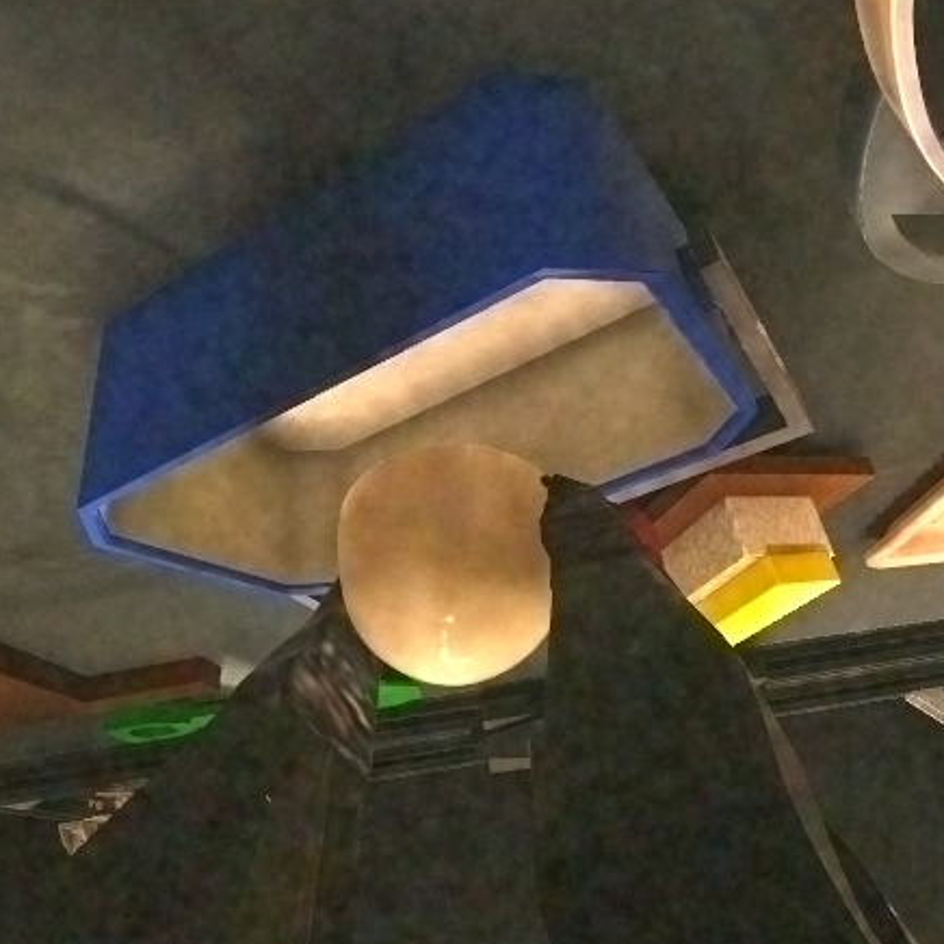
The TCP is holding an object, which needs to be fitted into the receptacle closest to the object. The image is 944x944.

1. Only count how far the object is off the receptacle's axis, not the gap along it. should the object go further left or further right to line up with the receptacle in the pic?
further left
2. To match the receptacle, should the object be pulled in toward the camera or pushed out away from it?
Pushed out
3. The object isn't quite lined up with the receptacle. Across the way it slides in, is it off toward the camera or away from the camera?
toward
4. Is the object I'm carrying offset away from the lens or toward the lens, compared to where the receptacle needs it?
It's offset toward the lens.
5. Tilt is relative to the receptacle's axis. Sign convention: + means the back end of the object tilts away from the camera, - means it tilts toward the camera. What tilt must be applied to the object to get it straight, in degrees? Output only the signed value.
+17
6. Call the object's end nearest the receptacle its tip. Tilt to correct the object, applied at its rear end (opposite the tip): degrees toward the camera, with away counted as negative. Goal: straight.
-17°
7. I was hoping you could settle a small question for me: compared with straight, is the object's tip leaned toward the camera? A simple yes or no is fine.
No
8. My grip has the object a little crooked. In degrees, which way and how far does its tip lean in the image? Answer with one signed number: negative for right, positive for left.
-5°
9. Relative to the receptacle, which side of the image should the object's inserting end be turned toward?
Left
